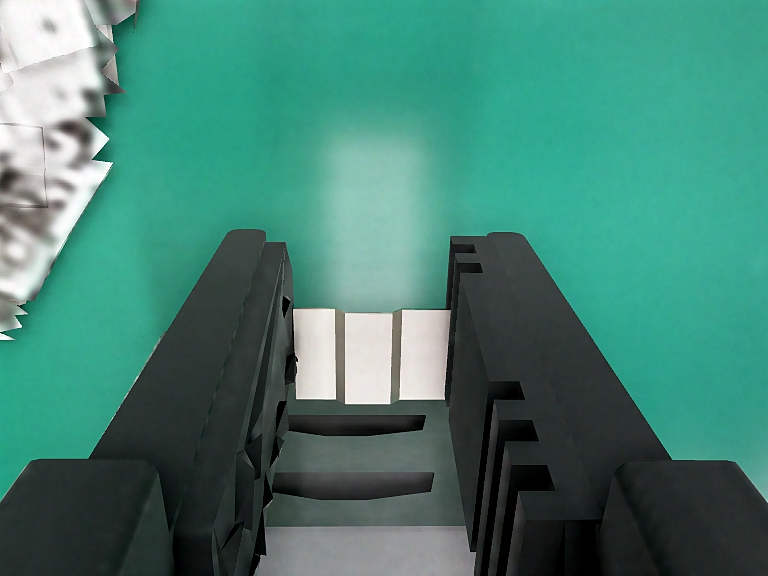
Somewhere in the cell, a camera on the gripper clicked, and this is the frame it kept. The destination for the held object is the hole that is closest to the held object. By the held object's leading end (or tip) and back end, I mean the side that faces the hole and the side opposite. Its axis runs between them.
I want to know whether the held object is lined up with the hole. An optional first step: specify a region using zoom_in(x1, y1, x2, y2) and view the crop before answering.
zoom_in(170, 196, 550, 576)
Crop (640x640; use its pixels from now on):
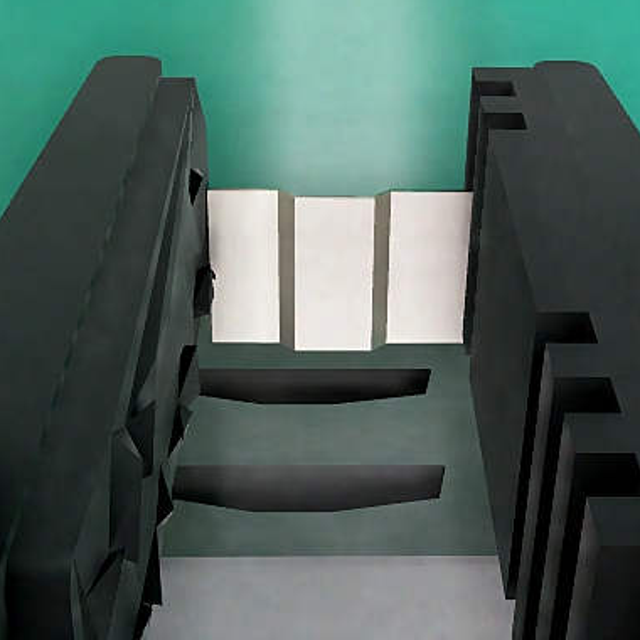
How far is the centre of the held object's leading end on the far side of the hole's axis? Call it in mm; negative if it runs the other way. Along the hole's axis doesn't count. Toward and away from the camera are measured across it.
-0.5
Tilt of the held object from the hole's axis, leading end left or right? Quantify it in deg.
0°
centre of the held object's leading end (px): [345, 338]
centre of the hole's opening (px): [306, 488]
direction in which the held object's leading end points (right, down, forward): [-0.02, 0.92, 0.38]
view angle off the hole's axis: 51°
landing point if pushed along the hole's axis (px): [342, 493]
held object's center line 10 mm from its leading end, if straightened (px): [347, 191]
